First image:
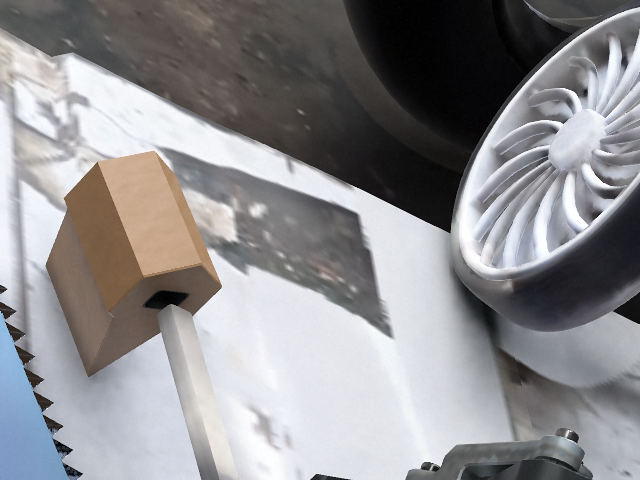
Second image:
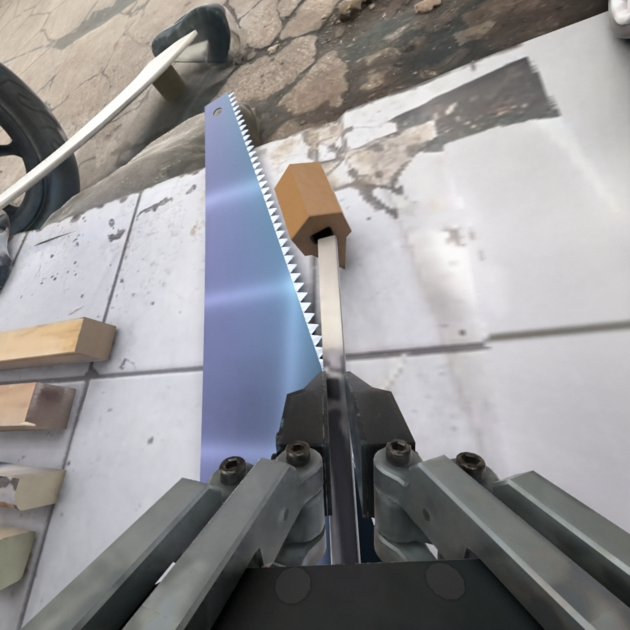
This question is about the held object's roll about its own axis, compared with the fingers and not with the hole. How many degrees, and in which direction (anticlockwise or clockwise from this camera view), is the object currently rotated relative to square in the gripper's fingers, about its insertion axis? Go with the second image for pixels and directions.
10°, anticlockwise

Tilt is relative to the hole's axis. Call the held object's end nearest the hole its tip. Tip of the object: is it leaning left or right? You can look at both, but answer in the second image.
Right.

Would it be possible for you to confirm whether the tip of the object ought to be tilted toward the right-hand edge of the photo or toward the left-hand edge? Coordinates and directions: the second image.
It ought to be tilted toward the left-hand edge.

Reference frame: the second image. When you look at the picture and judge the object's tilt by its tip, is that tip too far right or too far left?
The tip is too far right.

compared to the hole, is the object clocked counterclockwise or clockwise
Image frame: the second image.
clockwise

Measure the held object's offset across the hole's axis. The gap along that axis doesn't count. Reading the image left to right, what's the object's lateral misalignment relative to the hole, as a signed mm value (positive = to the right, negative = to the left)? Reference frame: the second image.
+2 mm
